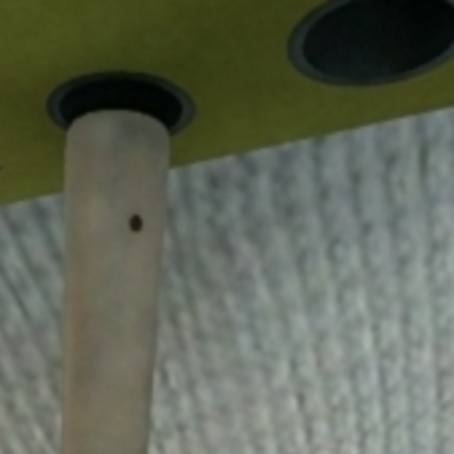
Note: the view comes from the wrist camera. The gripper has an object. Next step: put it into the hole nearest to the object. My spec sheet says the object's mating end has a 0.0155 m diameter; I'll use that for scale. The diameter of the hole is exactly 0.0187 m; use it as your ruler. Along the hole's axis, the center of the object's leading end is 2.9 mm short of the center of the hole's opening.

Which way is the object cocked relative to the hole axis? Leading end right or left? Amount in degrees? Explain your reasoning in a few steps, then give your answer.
Leading end at [118, 122]
30 mm back along its center line: [108, 358]
If it were straight, that would be at [110, 356]
The difference has a component of 1.7 px left
At about 6.03 px/mm, that's 1.7 / 6.03 = 0.3 mm
Its rear end leans asin(0.3 / 30) = 1° that way, so its leading end points right
Answer: right, 1 deg

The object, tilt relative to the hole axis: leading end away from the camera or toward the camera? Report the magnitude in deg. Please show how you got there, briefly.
If it were straight, the object would be seen about 70° from end-on
It's seen about 76° from end-on
Its rear end leans 76 - 70 = 6° away from the camera, so its leading end points toward the camera
Answer: toward, 6 deg

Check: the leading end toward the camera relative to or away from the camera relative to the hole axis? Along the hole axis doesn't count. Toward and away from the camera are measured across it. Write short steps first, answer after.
Leading end at [118, 122], hole at [120, 111]
Gap along the axis ≈ 2.9 mm
Pushed straight in, it lands at [119, 97]
Its miss has a component of 14.2 px toward the camera
Scale that way ≈ 3.36 px/mm
Offset = 14.2 / 3.36 = 4.2 mm
Answer: toward
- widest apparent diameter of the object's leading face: 101 px
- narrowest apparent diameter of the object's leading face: 34 px
